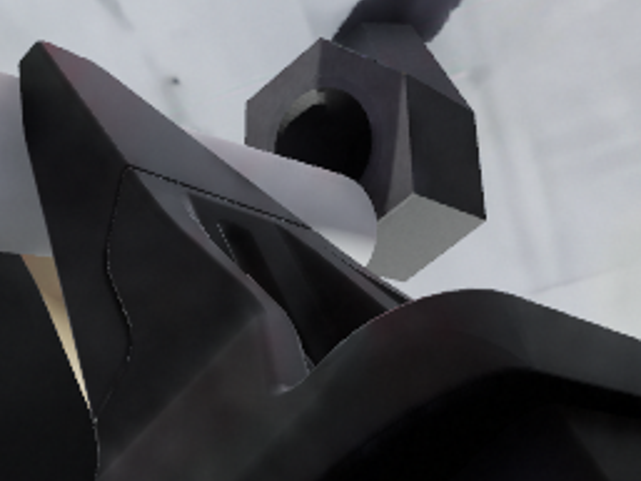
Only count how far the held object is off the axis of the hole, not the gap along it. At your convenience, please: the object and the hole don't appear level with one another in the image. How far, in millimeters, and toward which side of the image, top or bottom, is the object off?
Toward the bottom, 14.7 mm
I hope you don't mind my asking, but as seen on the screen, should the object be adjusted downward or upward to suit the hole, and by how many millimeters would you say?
Upward, 14.7 mm
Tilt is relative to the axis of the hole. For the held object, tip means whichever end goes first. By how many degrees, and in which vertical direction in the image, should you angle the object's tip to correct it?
2° down
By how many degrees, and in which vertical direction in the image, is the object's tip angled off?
2° up
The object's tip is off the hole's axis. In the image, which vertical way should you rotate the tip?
Down
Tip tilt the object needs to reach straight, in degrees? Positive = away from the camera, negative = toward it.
-2°
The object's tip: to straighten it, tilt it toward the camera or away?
Toward, by 2°.
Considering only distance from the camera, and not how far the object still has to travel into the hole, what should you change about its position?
Move it farther from the camera
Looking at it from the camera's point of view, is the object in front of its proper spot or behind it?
front
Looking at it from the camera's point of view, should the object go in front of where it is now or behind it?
behind
